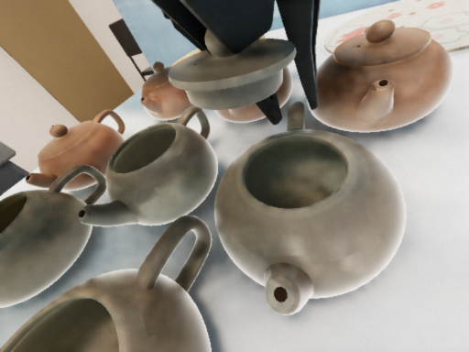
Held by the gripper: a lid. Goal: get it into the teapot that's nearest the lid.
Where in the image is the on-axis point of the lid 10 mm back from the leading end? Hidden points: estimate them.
(229,58)
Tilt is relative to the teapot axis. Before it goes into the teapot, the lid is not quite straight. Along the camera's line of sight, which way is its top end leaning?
Away from the camera
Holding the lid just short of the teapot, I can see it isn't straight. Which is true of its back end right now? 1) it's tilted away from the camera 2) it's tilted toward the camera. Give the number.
1
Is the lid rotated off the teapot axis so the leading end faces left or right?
Left
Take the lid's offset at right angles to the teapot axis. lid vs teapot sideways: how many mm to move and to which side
14.0 mm, right
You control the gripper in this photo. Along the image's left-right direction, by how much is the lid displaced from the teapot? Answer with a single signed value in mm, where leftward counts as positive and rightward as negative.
+14.0 mm
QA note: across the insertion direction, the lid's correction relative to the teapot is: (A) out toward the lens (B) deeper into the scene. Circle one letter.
A
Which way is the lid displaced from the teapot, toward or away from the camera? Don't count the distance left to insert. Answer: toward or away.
away
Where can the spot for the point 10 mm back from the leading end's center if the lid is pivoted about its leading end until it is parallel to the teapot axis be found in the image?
(225,59)
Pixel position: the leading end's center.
(234,87)
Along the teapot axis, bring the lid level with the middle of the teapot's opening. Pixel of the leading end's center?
(251,144)
